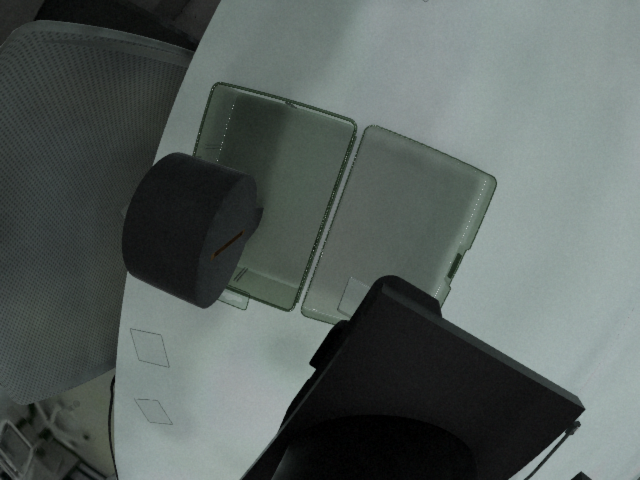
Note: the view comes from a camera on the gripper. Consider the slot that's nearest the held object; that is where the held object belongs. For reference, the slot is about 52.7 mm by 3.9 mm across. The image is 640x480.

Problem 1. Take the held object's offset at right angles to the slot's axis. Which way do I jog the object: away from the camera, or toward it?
away
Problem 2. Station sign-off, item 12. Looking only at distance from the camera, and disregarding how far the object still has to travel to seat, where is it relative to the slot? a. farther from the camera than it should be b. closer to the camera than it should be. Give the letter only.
b
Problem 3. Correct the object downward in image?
No
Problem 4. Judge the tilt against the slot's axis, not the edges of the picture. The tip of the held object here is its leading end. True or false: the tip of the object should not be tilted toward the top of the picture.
True
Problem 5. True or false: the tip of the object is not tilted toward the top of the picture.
False
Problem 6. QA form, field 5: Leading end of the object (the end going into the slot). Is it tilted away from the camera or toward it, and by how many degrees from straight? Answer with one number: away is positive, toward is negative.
2.5°
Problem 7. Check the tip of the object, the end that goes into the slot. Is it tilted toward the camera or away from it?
Away from it
